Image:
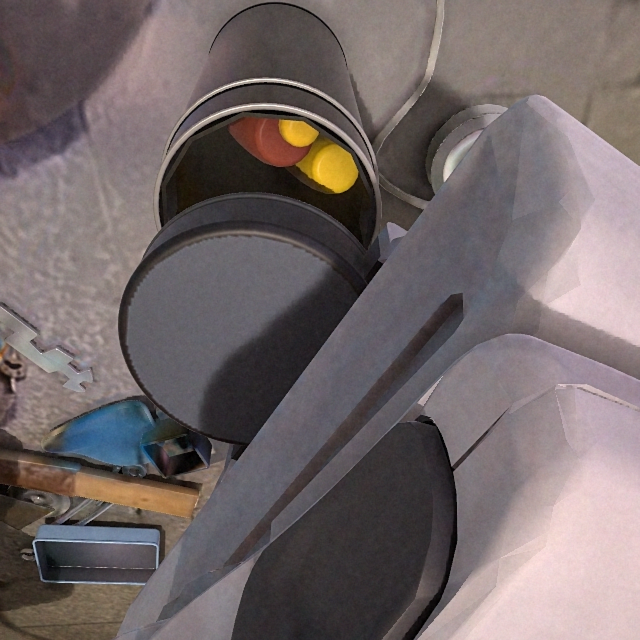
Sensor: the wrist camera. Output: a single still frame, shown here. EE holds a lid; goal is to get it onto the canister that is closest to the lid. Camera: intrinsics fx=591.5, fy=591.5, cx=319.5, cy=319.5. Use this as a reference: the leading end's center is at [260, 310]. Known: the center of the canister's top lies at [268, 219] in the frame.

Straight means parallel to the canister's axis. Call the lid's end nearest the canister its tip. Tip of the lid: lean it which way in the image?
Left

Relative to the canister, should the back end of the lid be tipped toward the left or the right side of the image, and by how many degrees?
Toward the right side, 5 degrees

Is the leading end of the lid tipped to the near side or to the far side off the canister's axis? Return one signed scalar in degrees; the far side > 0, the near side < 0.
6

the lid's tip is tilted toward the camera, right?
no

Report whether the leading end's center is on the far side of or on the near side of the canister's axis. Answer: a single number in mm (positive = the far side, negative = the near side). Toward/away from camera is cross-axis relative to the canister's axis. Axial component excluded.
20.4

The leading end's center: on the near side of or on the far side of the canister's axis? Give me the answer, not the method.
far side

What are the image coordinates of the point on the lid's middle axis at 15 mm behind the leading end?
[254, 335]

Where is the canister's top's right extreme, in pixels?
[381, 227]

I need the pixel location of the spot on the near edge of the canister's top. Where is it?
[275, 103]

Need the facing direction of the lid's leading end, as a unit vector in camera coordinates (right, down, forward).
[0.04, -0.52, 0.85]

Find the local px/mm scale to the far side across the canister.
2.6

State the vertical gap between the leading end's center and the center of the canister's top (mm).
26.6

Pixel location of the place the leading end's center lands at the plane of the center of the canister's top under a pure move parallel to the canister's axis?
[262, 268]

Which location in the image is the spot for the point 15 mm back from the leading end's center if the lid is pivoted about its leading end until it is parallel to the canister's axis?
[258, 339]

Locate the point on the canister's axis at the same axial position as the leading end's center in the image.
[266, 259]
